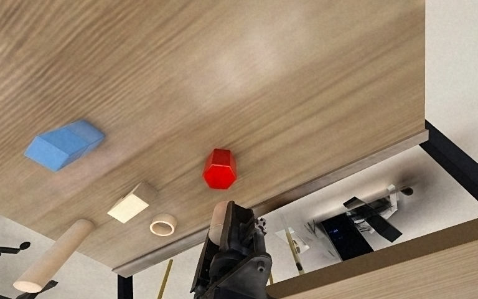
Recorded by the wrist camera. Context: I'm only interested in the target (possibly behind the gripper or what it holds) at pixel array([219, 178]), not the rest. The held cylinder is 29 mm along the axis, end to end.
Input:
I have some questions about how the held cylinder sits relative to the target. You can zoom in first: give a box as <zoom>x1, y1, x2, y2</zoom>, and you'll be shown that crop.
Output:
<zoom>190, 140, 290, 240</zoom>
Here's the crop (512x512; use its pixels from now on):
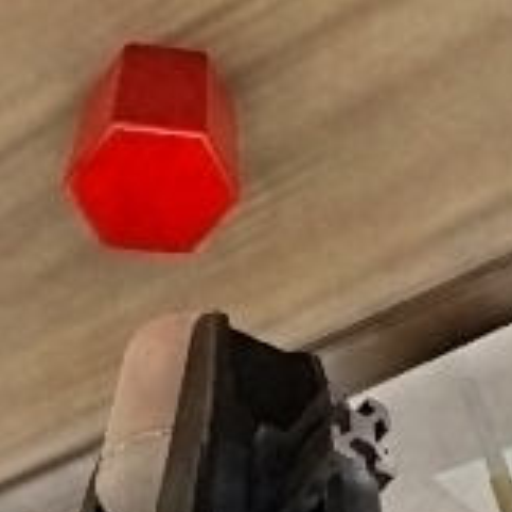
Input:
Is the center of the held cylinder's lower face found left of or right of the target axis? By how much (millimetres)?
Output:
11.4 mm right
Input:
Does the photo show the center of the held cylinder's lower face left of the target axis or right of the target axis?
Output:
Right
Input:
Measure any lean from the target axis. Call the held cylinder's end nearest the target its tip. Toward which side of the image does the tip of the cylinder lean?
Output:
Right
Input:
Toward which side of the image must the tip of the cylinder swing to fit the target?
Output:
Left
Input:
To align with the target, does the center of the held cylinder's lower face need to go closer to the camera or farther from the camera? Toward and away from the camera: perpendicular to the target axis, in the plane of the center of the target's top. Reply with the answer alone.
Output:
Closer
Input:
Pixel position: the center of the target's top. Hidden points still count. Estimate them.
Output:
(152, 194)
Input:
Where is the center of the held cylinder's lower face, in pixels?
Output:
(193, 364)
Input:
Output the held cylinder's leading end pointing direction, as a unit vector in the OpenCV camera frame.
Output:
[0.03, -0.40, 0.92]
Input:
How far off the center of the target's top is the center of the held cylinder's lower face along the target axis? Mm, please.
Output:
36.2 mm
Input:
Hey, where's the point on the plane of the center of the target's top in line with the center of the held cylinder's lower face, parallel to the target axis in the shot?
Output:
(196, 244)
